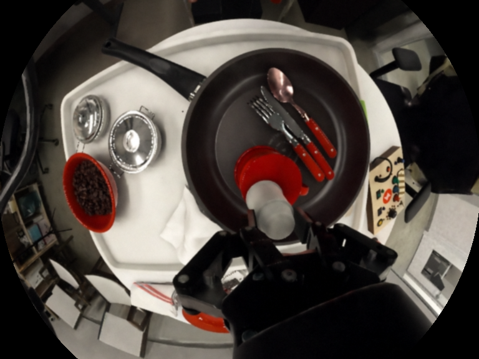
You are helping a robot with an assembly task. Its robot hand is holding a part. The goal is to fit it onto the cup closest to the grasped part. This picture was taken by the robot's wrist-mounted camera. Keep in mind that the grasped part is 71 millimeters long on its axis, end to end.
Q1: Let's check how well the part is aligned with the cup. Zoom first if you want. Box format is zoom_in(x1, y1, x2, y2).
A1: zoom_in(180, 100, 330, 250)
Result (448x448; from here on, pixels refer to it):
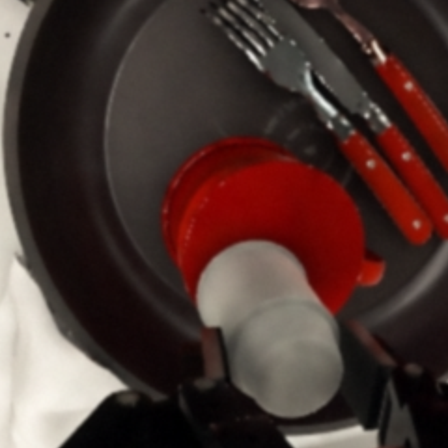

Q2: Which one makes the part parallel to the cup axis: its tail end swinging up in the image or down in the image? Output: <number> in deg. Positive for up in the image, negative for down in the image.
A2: +1

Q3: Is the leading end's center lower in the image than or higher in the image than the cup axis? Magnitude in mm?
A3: lower, 14.1 mm

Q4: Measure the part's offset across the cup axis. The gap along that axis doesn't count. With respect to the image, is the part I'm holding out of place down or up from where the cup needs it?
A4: down

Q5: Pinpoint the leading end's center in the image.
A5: (252,294)

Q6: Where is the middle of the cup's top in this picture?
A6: (277,257)

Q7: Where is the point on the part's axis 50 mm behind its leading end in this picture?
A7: (283,350)

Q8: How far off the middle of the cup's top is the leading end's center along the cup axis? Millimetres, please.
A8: 5.4 mm

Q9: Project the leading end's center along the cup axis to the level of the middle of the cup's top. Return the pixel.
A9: (250,289)

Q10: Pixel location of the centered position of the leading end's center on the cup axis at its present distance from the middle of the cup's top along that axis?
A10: (281,261)
